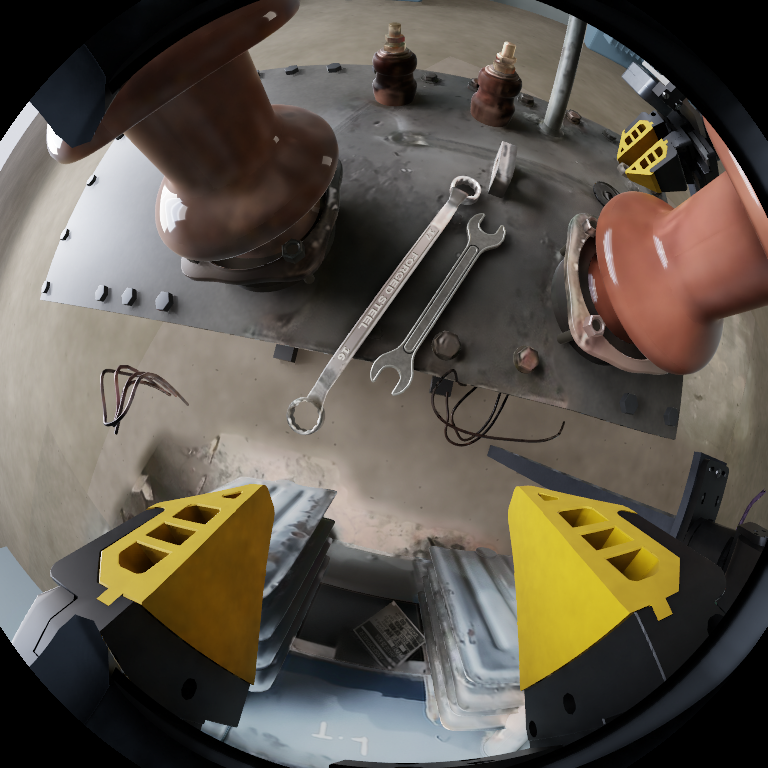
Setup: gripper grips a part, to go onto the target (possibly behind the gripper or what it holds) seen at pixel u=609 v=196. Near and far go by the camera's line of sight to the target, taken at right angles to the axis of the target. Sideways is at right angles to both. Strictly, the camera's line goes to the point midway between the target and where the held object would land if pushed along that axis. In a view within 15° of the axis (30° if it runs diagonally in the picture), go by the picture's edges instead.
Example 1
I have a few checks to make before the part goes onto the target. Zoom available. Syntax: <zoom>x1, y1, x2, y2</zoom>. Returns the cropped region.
<zoom>560, 140, 660, 240</zoom>
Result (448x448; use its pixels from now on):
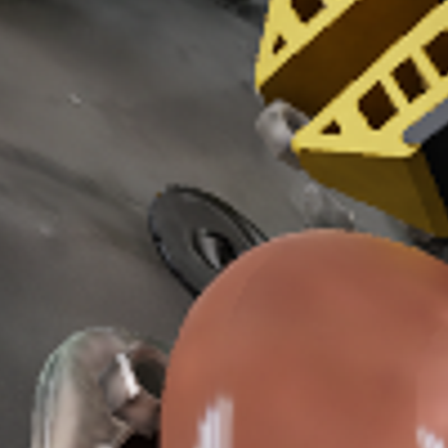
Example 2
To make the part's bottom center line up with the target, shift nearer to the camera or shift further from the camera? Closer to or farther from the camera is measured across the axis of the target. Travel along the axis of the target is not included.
Nearer
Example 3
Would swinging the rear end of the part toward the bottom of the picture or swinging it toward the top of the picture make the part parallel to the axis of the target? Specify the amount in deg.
5 degrees up
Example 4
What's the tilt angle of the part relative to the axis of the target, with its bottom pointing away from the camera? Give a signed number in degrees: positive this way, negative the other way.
-3
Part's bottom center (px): (280, 142)
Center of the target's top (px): (222, 252)
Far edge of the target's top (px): (251, 222)
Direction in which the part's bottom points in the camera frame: [-0.07, 0.04, 1.00]
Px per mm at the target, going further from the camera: 2.0
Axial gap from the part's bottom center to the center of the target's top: 31.2 mm
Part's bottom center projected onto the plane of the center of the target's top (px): (217, 208)
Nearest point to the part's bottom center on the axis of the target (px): (287, 186)
